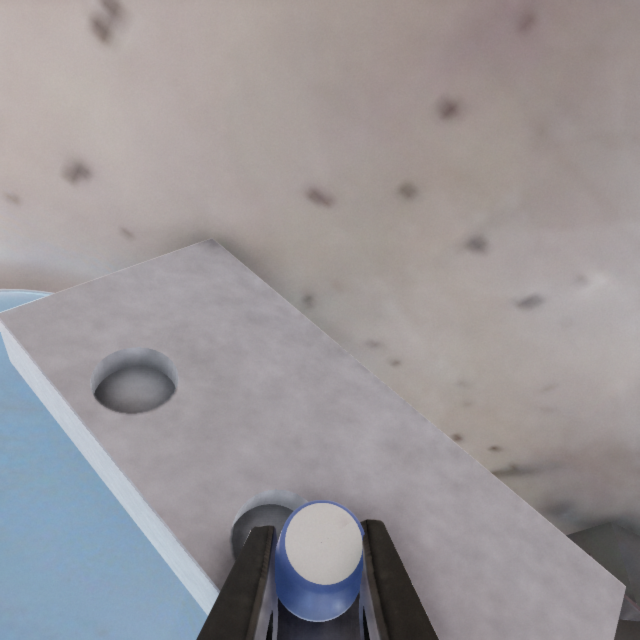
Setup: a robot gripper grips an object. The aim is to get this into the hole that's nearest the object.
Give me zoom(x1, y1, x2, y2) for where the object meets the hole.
zoom(120, 330, 430, 640)
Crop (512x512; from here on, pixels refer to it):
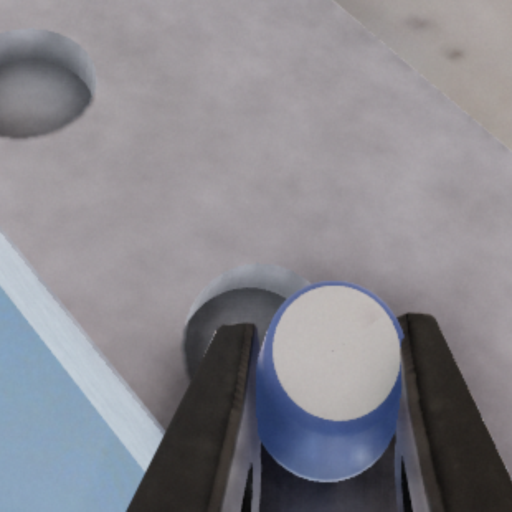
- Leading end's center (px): (325, 393)
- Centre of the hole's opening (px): (263, 341)
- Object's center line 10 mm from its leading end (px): (332, 366)
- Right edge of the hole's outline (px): (340, 349)
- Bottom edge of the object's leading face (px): (324, 482)
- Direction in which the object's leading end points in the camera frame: [-0.09, 0.72, 0.69]
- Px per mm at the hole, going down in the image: 7.2
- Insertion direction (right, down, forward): [-0.26, 0.69, 0.67]
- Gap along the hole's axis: 9.2 mm
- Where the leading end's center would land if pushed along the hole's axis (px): (308, 414)
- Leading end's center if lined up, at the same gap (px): (276, 317)
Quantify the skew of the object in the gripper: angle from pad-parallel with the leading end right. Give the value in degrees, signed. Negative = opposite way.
-6
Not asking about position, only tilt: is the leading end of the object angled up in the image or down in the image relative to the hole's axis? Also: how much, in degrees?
1 degree down
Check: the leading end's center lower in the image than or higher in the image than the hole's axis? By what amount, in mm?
9.0 mm lower
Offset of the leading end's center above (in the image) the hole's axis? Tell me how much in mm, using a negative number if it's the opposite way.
-9.0
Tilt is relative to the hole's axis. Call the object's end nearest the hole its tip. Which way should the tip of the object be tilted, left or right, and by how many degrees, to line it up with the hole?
Left, 10 degrees
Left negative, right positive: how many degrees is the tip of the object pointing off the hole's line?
10°
